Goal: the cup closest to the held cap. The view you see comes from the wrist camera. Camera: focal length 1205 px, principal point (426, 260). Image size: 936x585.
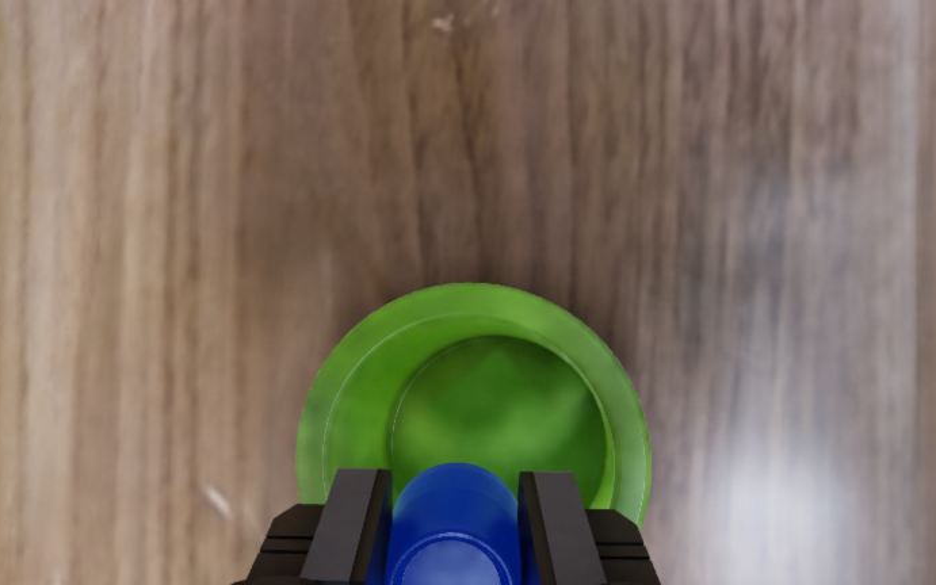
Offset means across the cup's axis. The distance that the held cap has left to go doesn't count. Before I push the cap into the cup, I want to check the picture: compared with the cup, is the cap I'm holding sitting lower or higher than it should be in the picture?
lower

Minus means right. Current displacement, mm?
1.2 mm

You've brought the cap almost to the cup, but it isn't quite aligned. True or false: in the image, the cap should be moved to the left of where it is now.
False

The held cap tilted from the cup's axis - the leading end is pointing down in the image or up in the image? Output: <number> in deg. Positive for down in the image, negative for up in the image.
-8

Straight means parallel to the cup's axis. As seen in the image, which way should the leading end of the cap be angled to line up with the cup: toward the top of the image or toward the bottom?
bottom

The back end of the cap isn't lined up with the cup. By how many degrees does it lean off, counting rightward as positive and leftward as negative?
+7°

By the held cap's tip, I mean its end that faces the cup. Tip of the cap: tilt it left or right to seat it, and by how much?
Right by 7°

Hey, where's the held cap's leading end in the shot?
(457, 526)

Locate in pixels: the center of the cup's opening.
(468, 462)

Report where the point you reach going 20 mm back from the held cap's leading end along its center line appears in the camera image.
(452, 573)

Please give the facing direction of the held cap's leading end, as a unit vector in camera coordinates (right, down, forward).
[0.05, -0.07, 1.00]

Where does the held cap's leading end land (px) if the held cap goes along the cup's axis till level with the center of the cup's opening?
(459, 523)
